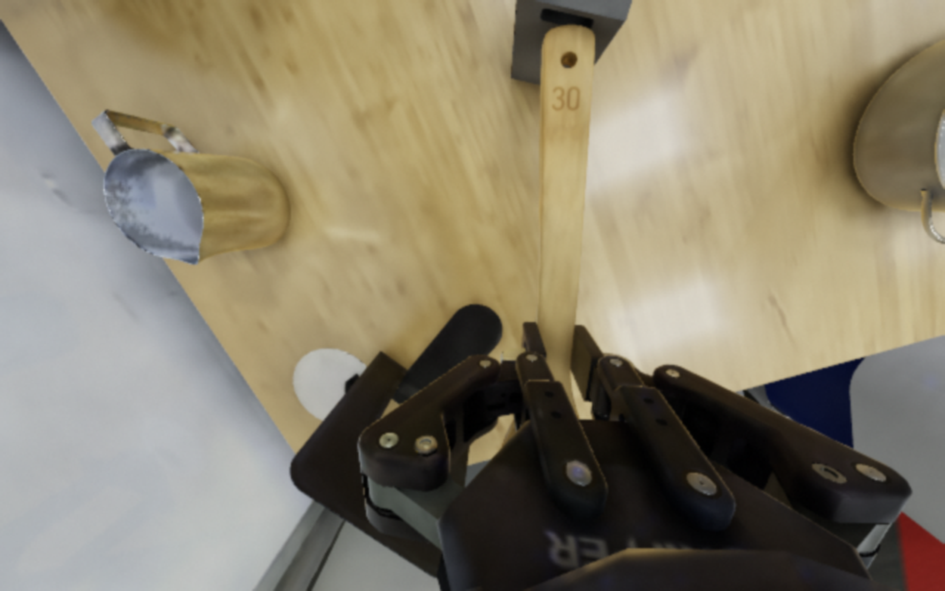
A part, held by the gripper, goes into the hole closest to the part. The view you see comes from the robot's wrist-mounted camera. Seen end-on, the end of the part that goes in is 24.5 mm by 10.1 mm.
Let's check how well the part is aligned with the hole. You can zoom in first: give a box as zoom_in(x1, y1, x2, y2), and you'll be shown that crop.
zoom_in(470, 0, 730, 260)
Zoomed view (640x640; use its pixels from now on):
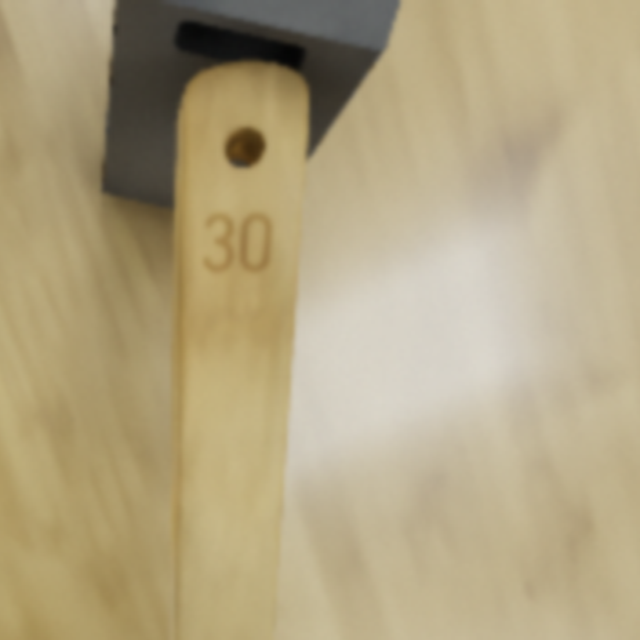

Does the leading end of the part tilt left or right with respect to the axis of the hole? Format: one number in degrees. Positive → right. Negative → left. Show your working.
Leading end at (243, 73)
50 mm back along its center line: (230, 333)
If it were straight, that would be at (171, 343)
The difference has a component of 52.7 px right
At about 4.76 px/mm, that's 52.7 / 4.76 = 11.1 mm
Its back end leans asin(11.1 / 50) = 13° that way, so its leading end points left
=> -13

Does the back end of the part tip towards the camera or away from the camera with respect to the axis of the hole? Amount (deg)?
Towards, 12 degrees
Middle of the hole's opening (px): (238, 48)
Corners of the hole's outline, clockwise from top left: (178, 18), (310, 48), (295, 77), (172, 49)
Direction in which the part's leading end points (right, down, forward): [0.03, -1.00, -0.08]
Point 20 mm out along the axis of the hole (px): (208, 166)
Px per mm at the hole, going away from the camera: 2.9
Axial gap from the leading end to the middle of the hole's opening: 2.3 mm
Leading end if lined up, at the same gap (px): (235, 62)
